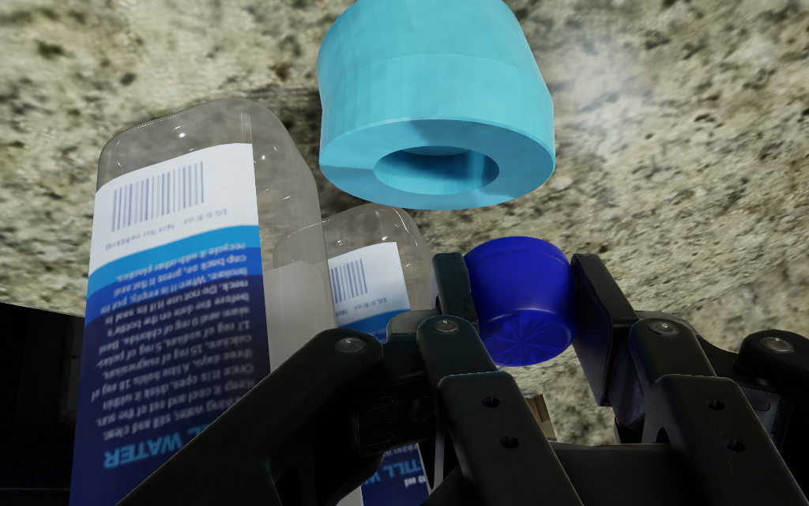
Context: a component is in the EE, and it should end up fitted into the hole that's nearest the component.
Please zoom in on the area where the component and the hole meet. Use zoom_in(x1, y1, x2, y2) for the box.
zoom_in(250, 0, 750, 500)
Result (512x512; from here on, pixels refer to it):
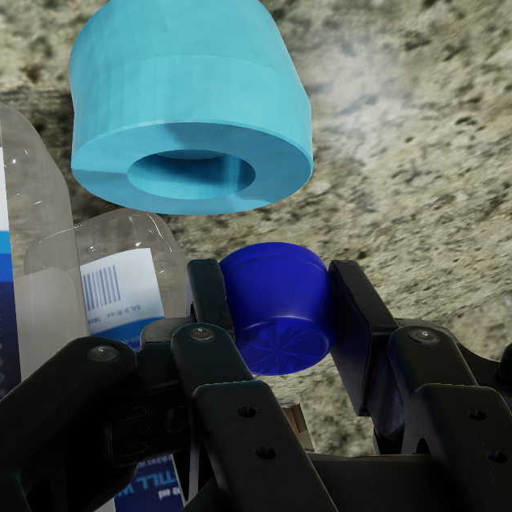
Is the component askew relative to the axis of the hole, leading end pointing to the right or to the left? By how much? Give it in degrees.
4 degrees left
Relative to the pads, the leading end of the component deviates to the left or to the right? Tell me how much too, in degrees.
0 degrees
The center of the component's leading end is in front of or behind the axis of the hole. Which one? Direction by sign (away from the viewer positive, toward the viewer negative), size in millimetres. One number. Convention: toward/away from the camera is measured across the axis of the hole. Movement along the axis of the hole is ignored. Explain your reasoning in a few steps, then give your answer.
Leading end at (266, 276), hole at (190, 176)
Gap along the axis ≈ 30.8 mm
Pushed straight in, it lands at (264, 167)
Its miss has a component of 8.1 px toward the viewer
Scale that way ≈ 1.4 px/mm
Offset = 8.1 / 1.4 = 5.8 mm
Final answer: -5.8
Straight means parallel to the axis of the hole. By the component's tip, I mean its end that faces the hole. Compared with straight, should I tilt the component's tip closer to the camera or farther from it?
Closer to the camera.
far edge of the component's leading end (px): (266, 310)
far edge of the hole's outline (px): (194, 199)
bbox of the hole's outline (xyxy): [126, 149, 255, 199]
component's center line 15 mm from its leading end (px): (273, 325)
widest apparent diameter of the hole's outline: 129 px
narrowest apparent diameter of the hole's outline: 50 px
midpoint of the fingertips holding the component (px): (267, 294)
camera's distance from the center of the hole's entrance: 18.9 cm
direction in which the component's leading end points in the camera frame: [-0.01, -0.77, 0.63]
